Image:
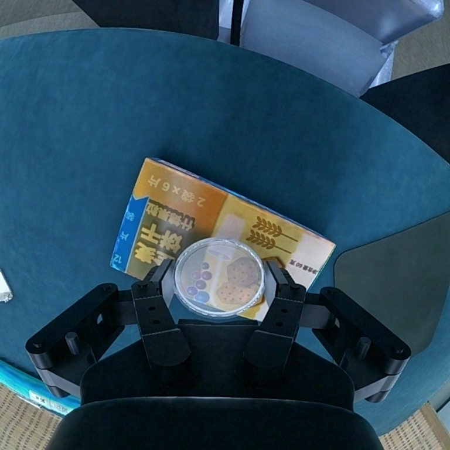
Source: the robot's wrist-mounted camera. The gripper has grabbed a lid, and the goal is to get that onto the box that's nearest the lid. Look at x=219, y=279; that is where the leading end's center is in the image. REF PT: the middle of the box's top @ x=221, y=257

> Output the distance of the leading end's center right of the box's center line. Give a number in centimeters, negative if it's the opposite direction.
-0.20
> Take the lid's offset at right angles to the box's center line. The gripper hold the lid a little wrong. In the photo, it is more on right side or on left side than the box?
Left side
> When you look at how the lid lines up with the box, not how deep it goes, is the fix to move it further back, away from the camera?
No
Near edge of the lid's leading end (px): x=218, y=236
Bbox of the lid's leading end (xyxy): [173, 237, 264, 313]
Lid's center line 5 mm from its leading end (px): x=219, y=283
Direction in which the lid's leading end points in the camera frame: [-0.01, -0.32, 0.95]
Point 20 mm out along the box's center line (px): x=222, y=271
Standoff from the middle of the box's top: 1.54 cm
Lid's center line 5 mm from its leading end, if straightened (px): x=219, y=283
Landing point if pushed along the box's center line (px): x=219, y=268
